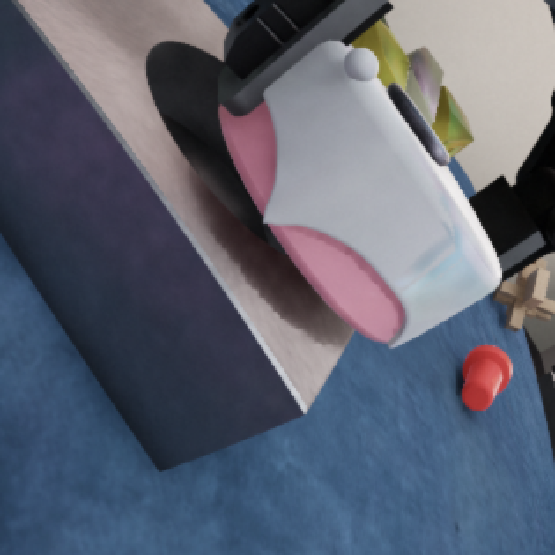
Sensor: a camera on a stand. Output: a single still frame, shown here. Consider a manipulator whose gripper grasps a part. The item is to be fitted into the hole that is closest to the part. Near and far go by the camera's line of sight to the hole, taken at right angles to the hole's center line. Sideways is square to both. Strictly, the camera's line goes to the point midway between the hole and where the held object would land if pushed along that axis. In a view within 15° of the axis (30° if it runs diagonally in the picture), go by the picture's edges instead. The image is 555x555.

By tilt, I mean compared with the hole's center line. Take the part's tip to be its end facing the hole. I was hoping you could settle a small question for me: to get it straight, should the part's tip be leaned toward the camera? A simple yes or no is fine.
No

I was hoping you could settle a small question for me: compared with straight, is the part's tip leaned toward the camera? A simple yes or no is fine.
Yes

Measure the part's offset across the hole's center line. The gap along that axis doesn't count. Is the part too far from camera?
No

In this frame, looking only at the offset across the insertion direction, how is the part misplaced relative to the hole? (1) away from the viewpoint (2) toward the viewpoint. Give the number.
2

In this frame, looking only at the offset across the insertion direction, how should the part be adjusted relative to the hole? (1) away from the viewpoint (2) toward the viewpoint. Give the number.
1

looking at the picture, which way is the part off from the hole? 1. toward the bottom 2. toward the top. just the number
1
